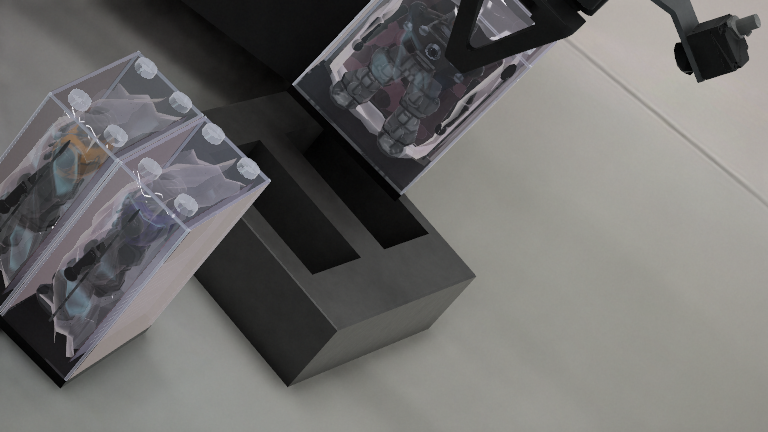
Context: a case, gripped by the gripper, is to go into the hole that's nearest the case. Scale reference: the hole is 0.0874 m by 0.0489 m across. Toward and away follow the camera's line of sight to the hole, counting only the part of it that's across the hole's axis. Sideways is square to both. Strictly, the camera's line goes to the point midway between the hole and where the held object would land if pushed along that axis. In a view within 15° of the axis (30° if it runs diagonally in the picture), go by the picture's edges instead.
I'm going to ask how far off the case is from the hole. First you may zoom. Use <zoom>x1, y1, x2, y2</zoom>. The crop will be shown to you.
<zoom>90, 0, 460, 370</zoom>
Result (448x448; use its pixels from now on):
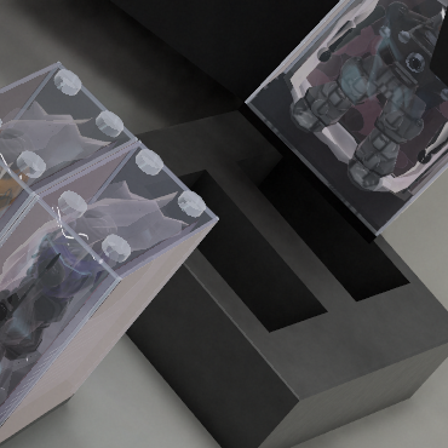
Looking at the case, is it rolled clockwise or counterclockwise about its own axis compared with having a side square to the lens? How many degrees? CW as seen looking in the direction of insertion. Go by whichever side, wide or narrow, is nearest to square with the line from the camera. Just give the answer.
Clockwise, 2°
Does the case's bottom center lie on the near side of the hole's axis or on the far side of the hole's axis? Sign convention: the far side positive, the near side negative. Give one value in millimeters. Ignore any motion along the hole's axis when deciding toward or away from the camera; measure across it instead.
-10.5
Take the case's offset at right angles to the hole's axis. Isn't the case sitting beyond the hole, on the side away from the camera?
No
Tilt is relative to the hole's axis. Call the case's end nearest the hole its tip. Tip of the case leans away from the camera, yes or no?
Yes
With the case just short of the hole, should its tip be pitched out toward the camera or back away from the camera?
Out toward the camera
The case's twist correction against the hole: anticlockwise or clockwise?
The twist correction is clockwise.
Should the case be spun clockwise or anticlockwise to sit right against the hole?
clockwise
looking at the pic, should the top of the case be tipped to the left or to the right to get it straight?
left
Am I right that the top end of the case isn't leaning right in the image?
No
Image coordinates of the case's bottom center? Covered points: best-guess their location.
(322, 160)
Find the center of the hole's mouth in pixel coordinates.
(323, 222)
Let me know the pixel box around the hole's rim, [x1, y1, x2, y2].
[234, 146, 410, 302]
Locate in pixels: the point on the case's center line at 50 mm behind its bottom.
(390, 90)
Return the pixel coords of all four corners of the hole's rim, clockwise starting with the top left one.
(234, 161), (291, 146), (410, 282), (356, 302)
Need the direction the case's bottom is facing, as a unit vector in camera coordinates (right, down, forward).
[-0.61, 0.60, 0.51]
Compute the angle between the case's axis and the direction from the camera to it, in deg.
60°
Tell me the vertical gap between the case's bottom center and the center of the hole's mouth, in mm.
30.3 mm
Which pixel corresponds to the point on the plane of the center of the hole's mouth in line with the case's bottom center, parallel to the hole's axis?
(285, 204)
